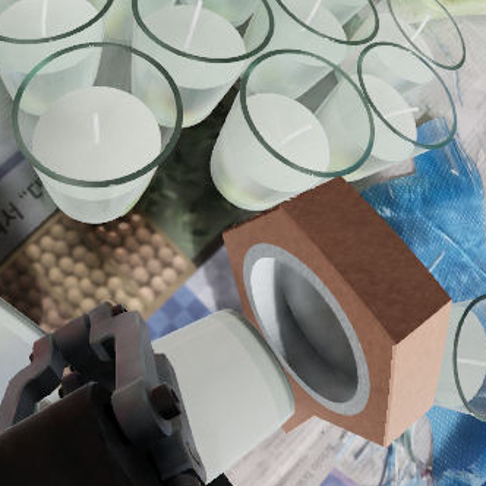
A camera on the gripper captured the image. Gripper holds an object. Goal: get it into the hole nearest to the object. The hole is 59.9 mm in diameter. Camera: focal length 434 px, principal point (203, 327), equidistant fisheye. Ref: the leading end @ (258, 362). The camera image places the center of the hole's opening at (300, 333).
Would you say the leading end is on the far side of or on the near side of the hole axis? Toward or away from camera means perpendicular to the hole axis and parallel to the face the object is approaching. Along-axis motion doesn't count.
Far side

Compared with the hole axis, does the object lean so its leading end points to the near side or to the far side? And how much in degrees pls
Near side, 1°

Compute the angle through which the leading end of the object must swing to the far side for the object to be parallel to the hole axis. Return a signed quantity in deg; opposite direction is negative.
1

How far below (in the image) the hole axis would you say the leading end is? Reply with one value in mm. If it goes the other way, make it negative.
0.7

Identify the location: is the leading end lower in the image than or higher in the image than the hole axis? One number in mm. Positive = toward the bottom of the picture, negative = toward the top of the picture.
0.7

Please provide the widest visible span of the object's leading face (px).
125 px

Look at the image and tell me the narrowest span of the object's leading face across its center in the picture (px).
35 px

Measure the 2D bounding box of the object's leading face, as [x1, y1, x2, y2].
[224, 307, 297, 414]

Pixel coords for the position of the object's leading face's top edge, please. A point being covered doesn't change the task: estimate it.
(225, 309)

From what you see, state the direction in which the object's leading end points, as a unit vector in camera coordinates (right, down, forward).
[0.84, -0.50, 0.21]

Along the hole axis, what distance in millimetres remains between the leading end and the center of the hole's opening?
9.3 mm

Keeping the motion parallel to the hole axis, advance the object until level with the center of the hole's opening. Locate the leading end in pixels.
(276, 350)

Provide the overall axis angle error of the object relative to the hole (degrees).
1°
